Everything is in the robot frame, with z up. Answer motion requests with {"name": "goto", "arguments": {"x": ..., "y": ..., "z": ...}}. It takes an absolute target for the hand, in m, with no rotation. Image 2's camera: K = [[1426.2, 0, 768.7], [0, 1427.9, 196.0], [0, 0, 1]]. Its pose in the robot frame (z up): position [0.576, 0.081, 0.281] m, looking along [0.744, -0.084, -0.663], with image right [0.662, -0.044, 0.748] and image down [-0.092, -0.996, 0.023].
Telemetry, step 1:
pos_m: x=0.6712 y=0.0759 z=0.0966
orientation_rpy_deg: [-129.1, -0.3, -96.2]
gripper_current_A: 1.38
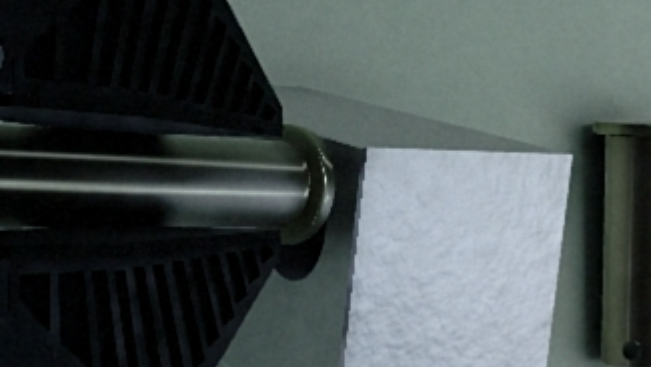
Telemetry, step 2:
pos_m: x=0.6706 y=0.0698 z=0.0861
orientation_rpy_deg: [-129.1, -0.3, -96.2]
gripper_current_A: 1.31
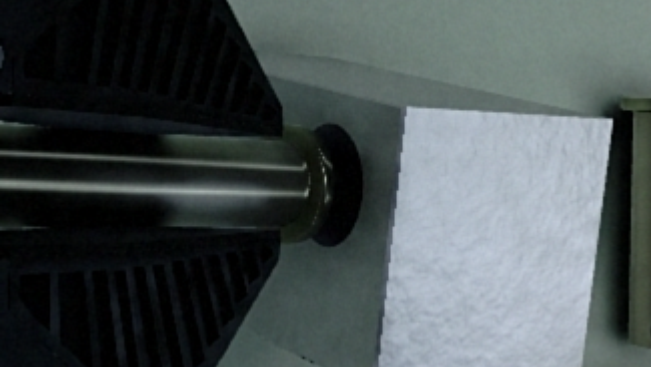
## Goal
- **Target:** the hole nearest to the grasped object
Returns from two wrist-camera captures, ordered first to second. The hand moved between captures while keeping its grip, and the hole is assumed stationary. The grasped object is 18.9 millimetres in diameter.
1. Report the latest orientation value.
[-129.1, -0.3, -96.2]
